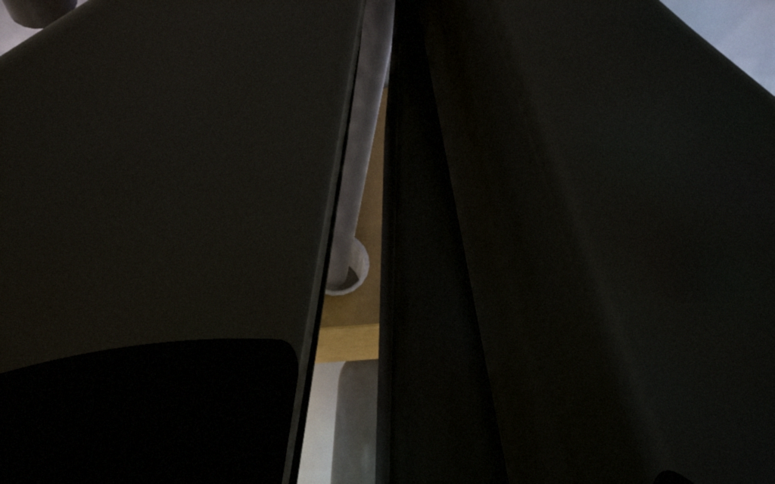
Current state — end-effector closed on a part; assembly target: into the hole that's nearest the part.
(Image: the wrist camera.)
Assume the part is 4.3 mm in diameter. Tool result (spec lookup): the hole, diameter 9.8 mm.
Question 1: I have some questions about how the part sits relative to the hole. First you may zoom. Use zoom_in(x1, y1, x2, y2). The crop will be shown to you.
zoom_in(250, 190, 420, 360)
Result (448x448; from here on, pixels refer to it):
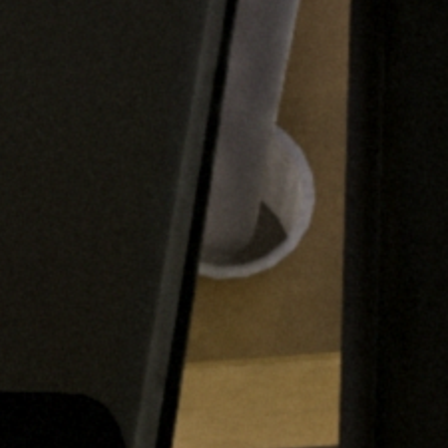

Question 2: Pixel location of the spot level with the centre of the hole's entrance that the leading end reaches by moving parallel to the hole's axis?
[219, 227]

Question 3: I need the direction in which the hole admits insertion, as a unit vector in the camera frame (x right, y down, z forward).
[-0.10, 0.38, 0.92]

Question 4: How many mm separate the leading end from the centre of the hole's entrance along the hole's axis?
1 mm

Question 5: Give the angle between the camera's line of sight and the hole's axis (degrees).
21

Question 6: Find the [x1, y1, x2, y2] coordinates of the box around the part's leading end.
[184, 189, 255, 255]

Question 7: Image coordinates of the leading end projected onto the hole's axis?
[224, 187]

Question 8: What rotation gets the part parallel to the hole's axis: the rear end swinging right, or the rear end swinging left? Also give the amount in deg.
1 degree left

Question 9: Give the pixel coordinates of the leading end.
[220, 222]

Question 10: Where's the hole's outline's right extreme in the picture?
[302, 200]

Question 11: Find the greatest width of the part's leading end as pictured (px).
71

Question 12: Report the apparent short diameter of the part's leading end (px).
66

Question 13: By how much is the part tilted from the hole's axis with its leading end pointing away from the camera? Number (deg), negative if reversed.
-1

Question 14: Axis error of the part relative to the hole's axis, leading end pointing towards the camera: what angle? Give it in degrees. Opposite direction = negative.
1

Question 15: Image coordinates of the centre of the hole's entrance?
[224, 192]

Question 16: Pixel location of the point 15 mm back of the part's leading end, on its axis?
[235, 123]

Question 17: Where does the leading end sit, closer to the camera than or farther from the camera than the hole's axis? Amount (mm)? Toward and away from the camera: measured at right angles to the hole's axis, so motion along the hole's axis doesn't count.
2 mm closer

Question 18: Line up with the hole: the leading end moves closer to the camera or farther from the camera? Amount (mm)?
2 mm farther

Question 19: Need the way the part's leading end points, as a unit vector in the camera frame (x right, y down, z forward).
[-0.11, 0.40, 0.91]
